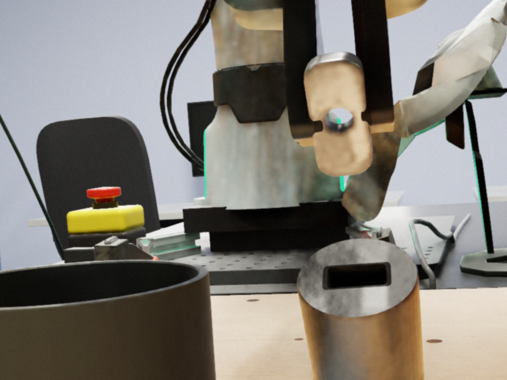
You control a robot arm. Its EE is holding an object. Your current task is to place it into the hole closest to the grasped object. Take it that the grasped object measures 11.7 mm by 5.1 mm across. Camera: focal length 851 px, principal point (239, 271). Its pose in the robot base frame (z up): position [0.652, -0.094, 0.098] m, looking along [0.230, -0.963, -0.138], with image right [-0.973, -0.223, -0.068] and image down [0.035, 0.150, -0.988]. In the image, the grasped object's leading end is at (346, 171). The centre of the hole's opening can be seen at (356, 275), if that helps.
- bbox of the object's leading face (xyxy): [322, 162, 370, 179]
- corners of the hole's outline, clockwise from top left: (327, 267), (385, 263), (386, 284), (326, 288)
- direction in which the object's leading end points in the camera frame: [0.19, 0.82, 0.54]
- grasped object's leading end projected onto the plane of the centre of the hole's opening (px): (360, 287)

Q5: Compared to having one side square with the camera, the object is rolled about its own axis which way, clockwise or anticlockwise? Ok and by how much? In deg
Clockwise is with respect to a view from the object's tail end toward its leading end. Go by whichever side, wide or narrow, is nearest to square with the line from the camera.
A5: clockwise, 6°

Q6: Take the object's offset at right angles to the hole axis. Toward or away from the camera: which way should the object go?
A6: Away from the camera

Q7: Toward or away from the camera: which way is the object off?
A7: Toward the camera

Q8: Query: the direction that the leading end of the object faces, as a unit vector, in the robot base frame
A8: [-0.03, -0.44, -0.90]

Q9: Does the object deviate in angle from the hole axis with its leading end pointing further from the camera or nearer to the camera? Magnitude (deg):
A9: nearer, 6°

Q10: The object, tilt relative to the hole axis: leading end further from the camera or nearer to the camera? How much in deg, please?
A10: nearer, 6°

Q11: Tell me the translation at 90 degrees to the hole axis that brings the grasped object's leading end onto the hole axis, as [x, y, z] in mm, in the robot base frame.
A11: [1.1, -3.7, 2.3]

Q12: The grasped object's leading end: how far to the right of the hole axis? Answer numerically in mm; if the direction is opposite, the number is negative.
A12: 1
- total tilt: 6°
